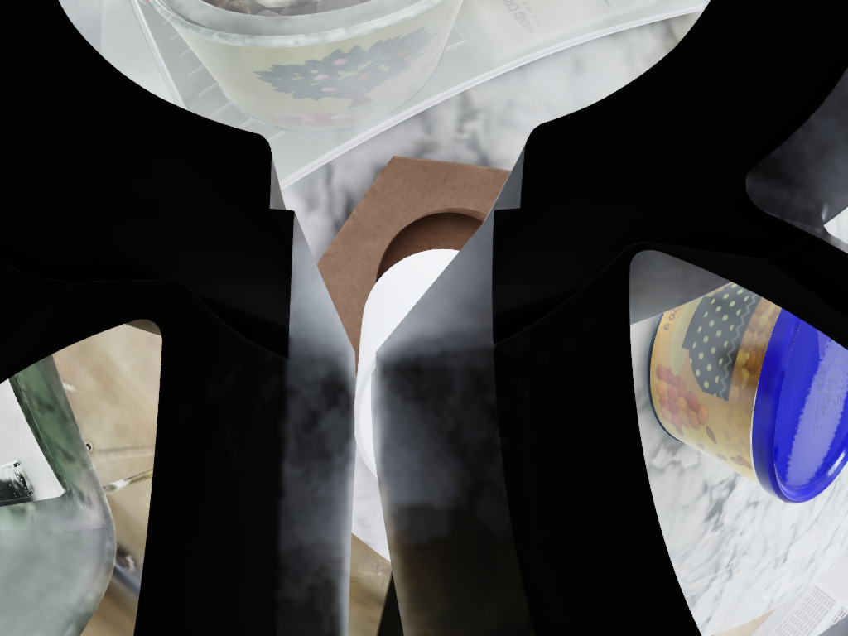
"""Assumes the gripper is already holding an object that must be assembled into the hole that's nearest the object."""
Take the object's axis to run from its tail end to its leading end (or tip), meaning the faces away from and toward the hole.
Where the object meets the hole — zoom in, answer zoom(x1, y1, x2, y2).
zoom(220, 60, 650, 490)
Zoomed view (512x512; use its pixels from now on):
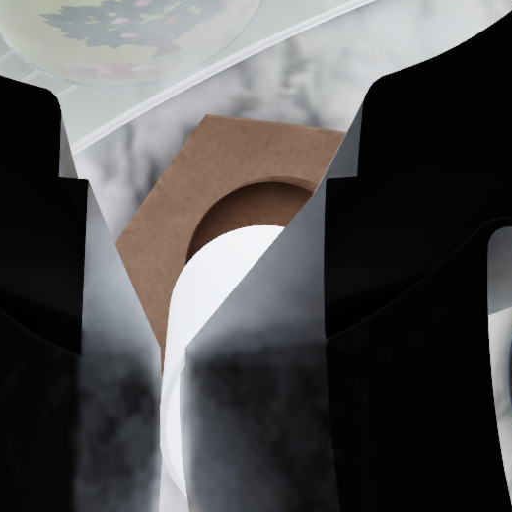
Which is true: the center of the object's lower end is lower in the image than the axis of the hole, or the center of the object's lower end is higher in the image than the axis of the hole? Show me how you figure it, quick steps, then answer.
Leading end at (260, 312), hole at (282, 273)
Gap along the axis ≈ 6.2 mm
Pushed straight in, it lands at (255, 309)
Its miss has a component of 35.8 px down in the image
Scale that way ≈ 3.94 px/mm
Offset = 35.8 / 3.94 = 9.1 mm
So: lower
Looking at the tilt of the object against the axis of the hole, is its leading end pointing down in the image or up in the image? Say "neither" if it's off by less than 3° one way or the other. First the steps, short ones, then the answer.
Leading end at (260, 312)
10 mm back along its center line: (267, 329)
If it were straight, that would be at (267, 318)
The difference has a component of 11.4 px down in the image
At about 4.46 px/mm, that's 11.4 / 4.46 = 2.6 mm
Its tail end leans asin(2.6 / 10) = 15° that way, so its leading end points up in the image
So: up
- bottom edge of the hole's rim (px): (281, 368)
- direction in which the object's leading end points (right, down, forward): [-0.12, -0.37, 0.92]
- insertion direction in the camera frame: [-0.14, -0.12, 0.98]
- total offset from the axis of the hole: 11.3 mm
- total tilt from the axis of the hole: 15°
